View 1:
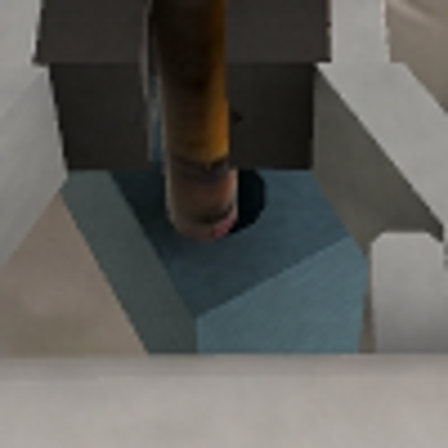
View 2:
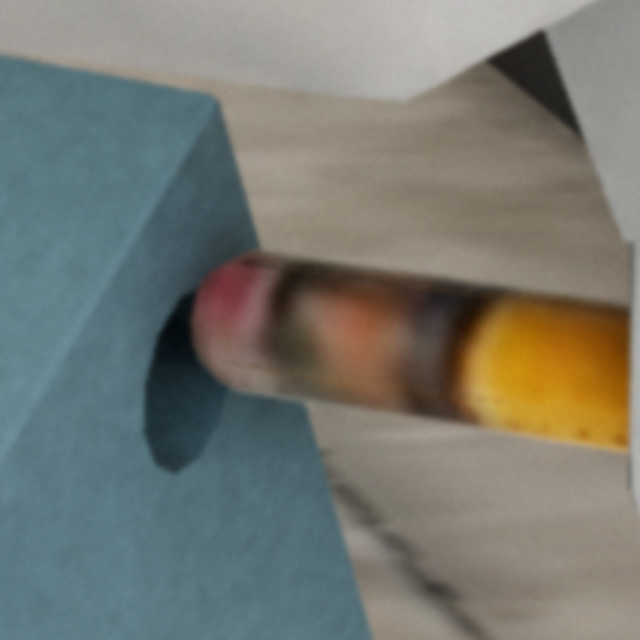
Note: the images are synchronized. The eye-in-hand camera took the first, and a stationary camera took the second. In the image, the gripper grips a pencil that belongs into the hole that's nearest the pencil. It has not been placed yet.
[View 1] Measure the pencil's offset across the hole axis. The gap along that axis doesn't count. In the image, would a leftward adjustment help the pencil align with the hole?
No
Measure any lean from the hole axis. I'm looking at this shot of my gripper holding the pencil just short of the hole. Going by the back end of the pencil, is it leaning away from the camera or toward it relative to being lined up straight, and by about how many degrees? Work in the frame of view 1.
Toward the camera, 4°
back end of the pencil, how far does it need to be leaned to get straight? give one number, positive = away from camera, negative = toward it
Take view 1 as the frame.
+4°
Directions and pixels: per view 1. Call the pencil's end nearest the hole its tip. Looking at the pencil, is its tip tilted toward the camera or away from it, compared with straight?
away
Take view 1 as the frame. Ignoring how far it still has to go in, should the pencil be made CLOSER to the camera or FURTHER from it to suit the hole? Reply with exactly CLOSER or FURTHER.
FURTHER
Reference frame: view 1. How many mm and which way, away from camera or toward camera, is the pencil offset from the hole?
3 mm toward the camera.
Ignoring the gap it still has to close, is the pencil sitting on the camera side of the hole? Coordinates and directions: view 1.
Yes
